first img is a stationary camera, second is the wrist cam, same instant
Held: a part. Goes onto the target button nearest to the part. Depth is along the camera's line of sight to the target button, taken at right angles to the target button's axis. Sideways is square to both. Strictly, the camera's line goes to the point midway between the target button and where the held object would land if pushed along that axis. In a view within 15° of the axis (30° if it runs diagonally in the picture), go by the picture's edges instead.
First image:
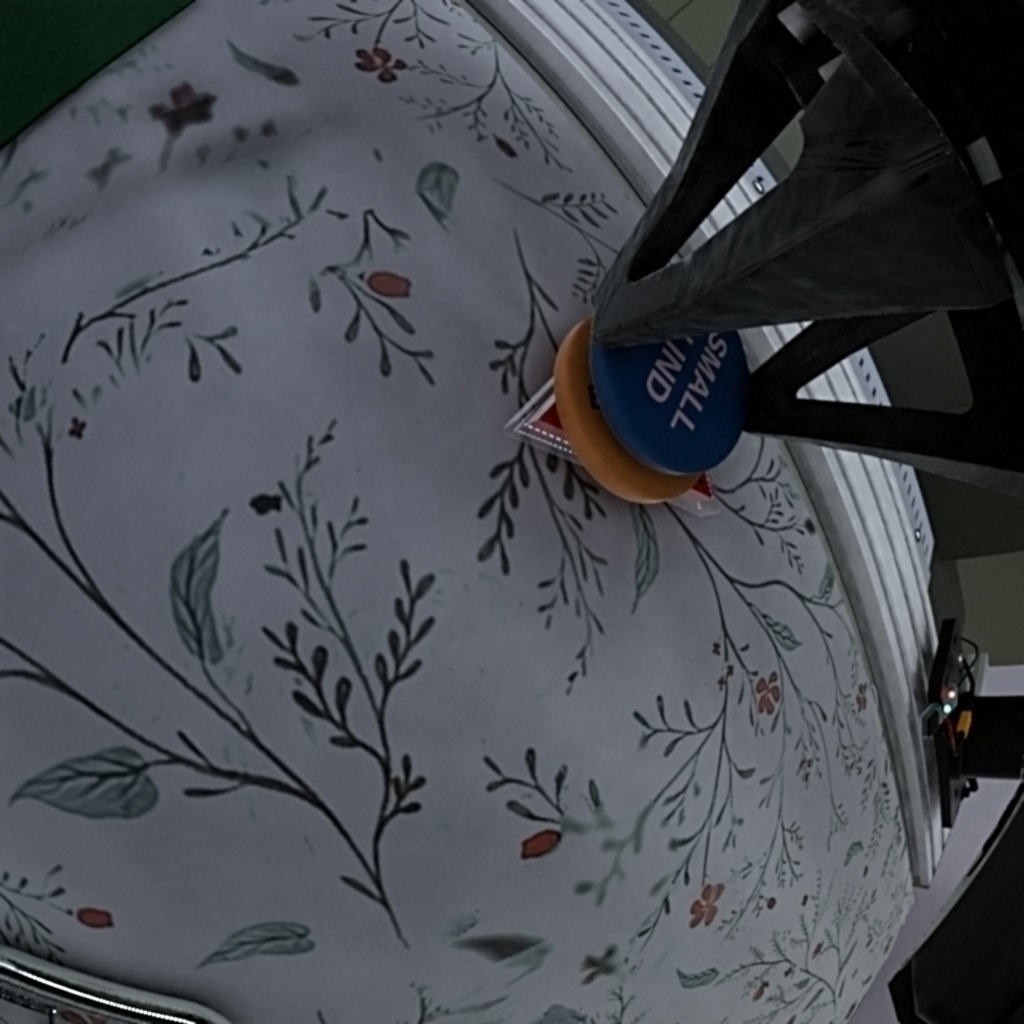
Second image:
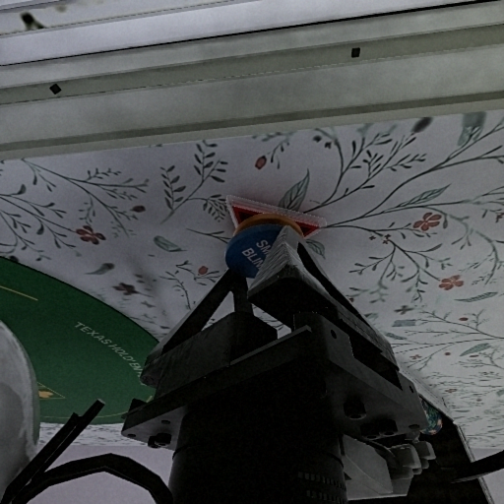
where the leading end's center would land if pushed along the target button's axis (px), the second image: (262, 243)
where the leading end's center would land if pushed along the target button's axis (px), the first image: (649, 381)
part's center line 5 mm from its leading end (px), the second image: (263, 256)

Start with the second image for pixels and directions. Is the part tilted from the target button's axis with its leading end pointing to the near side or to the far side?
near side
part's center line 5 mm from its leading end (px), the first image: (686, 367)
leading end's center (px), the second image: (262, 250)
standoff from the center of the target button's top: 7.2 mm
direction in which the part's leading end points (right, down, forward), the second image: [-0.12, -0.77, 0.63]

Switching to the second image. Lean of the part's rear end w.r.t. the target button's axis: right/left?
right

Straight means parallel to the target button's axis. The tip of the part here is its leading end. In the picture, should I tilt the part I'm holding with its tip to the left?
No
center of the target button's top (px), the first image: (648, 400)
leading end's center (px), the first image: (671, 371)
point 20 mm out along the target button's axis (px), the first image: (712, 373)
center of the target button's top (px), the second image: (268, 247)

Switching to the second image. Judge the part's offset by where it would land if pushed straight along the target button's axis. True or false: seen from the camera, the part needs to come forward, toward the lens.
False

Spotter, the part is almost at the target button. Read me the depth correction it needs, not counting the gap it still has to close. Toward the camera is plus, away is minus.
-4.0 mm
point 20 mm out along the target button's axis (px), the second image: (268, 268)
